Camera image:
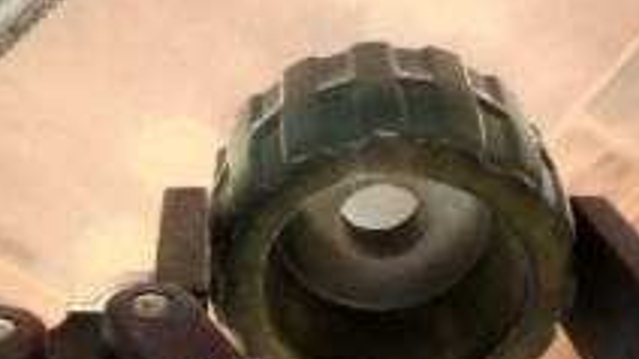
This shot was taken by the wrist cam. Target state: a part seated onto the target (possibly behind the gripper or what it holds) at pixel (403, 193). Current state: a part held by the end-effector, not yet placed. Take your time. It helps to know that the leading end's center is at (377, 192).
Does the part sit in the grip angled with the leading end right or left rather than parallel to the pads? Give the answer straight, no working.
right
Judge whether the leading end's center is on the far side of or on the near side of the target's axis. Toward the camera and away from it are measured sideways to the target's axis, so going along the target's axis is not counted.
near side
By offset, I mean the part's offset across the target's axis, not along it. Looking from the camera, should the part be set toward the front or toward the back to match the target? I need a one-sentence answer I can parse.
It should be set toward the back.
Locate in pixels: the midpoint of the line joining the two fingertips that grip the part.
(371, 234)
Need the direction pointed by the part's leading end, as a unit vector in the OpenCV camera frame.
[0.05, -0.48, 0.88]
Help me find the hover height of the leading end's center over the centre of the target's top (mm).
1.2 mm
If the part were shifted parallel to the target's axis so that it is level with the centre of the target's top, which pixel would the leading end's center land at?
(376, 188)
